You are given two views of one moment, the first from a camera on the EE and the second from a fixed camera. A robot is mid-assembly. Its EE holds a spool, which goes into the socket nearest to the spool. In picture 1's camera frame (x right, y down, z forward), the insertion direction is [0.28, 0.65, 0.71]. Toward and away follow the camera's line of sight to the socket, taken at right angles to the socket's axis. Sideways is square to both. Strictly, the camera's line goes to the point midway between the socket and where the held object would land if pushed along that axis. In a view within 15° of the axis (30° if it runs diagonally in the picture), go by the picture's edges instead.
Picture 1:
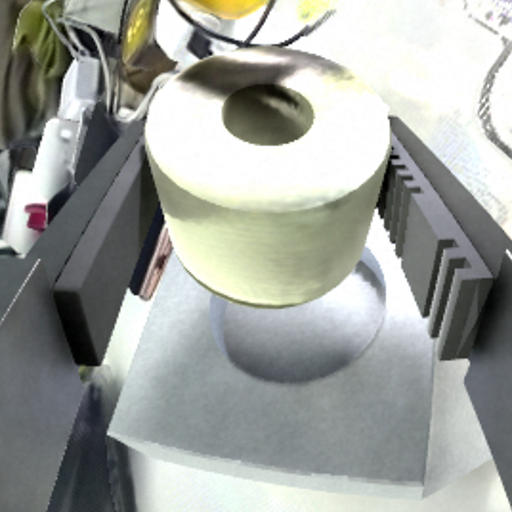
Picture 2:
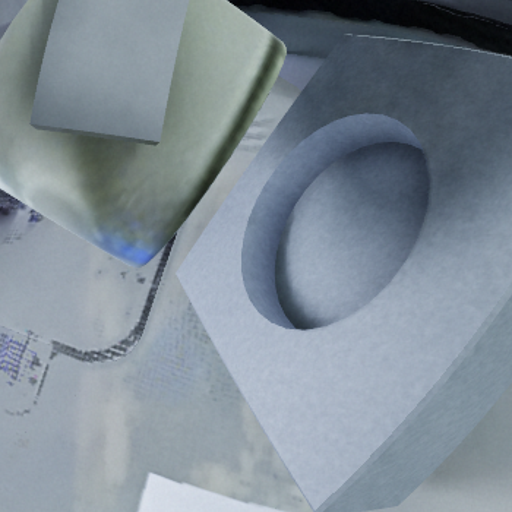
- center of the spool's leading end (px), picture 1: (268, 221)
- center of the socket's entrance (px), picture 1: (294, 296)
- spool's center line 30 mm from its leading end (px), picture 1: (268, 112)
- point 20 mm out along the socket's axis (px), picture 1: (275, 251)
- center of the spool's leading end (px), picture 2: (205, 153)
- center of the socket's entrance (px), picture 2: (322, 212)
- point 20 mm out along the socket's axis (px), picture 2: (247, 159)
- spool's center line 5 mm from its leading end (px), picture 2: (179, 135)
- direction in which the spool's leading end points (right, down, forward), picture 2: [0.79, 0.50, 0.37]
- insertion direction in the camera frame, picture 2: [0.70, 0.39, 0.60]
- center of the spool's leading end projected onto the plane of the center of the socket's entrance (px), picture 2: (314, 224)
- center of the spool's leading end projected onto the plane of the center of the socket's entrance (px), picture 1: (296, 286)

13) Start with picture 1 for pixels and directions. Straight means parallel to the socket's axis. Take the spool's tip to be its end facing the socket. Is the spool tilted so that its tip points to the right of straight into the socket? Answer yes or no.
no

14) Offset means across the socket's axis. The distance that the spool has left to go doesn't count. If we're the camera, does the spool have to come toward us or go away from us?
toward us

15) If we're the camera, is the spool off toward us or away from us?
away from us

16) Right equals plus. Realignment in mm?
-1.3 mm

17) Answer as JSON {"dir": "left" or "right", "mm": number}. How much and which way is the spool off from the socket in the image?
{"dir": "right", "mm": 1.3}

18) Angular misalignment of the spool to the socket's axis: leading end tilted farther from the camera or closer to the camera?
farther

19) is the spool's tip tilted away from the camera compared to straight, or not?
yes
